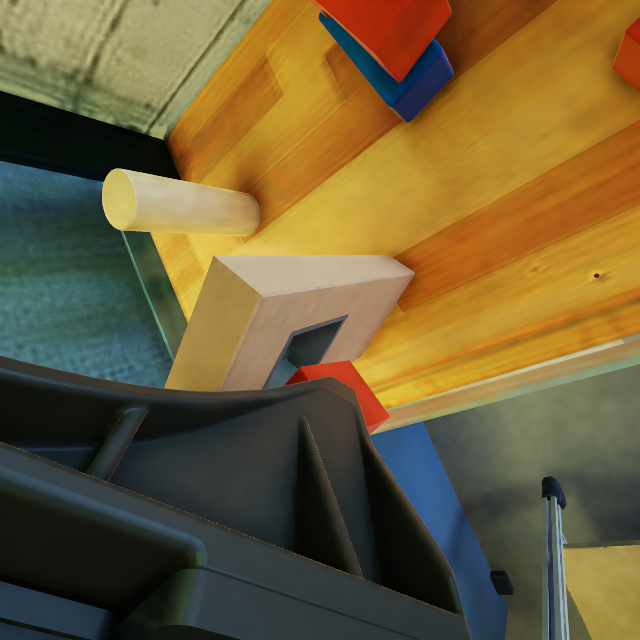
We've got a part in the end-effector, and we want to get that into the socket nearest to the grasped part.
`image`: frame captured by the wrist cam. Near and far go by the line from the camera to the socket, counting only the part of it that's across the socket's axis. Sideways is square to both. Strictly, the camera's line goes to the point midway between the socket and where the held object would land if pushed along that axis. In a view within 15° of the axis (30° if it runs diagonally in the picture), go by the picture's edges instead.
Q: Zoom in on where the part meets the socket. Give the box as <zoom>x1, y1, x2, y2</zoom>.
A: <zoom>190, 270, 380, 460</zoom>
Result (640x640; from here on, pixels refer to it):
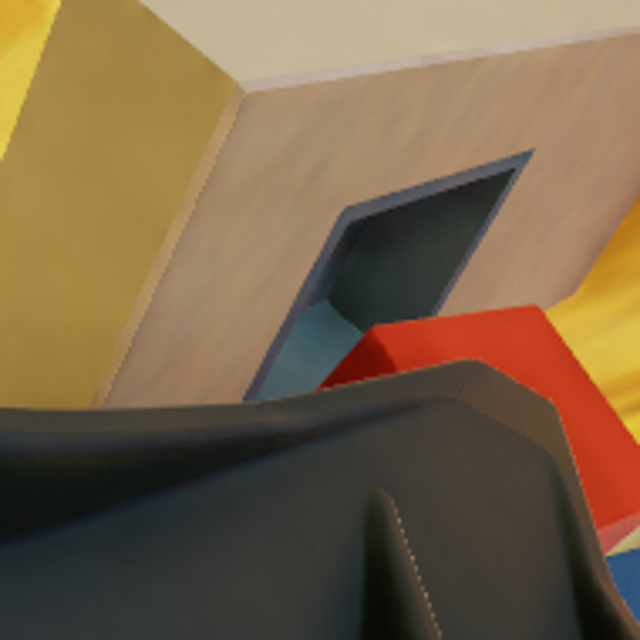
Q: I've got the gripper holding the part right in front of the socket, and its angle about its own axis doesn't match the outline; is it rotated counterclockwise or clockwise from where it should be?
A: It's rotated 2° clockwise from where it should be.
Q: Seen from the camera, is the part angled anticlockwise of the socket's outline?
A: No
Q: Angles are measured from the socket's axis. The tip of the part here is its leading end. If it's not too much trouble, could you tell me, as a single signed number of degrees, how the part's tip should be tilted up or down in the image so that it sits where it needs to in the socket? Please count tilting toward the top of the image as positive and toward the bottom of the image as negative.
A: -14°
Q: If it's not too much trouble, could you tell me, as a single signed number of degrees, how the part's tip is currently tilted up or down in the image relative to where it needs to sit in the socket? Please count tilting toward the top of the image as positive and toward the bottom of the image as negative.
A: +14°
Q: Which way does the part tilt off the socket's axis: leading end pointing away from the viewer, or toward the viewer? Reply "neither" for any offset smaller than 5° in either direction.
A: neither
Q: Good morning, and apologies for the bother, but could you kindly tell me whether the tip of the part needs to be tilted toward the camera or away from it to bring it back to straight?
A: Toward
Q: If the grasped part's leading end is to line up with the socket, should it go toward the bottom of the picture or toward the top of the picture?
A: Up
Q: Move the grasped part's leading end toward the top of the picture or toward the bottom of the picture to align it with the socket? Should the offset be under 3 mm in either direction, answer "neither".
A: Up
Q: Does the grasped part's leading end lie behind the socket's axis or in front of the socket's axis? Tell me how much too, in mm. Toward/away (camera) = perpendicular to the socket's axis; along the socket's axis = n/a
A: 6 mm behind
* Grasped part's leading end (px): (389, 388)
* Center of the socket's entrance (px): (378, 305)
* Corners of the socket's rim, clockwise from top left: (348, 222), (517, 166), (399, 366), (220, 462)
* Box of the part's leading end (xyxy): [228, 300, 537, 483]
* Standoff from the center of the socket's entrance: 6 mm
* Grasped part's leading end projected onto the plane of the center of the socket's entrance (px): (353, 356)
